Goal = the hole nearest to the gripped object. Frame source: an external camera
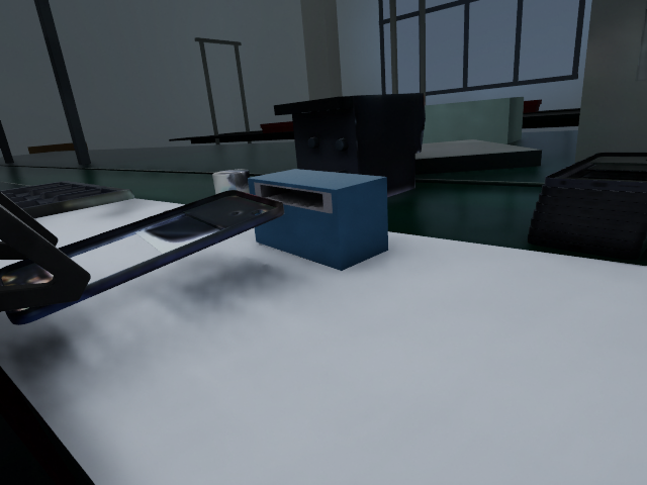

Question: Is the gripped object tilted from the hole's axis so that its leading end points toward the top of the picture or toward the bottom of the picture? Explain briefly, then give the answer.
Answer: Leading end at [258, 199]
50 mm back along its center line: [199, 221]
If it were straight, that would be at [198, 213]
The difference has a component of 7.8 px toward the bottom of the picture
At about 1.45 px/mm, that's 7.8 / 1.45 = 5.4 mm
Its tail end leans asin(5.4 / 50) = 6° that way, so its leading end points toward the top of the picture
=> up
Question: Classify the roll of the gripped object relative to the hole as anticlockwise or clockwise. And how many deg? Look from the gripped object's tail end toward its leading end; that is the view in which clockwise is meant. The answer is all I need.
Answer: 3 deg clockwise
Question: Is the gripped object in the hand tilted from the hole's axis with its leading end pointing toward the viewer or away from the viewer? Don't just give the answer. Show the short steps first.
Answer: Leading end at [258, 199]
50 mm back along its center line: [199, 221]
If it were straight, that would be at [198, 213]
The difference has a component of 0.9 px away from the viewer
At about 0.58 px/mm, that's 0.9 / 0.58 = 1.6 mm
Its tail end leans asin(1.6 / 50) = 2° that way, so its leading end points toward the viewer
=> toward
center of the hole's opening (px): [289, 196]
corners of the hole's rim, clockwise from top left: [259, 184], [322, 193], [323, 210], [261, 198]
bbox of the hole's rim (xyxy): [259, 184, 323, 210]
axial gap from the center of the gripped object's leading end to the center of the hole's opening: 29.2 mm
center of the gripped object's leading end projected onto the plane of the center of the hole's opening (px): [288, 192]
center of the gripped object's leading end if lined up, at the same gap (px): [259, 203]
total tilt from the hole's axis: 6 deg
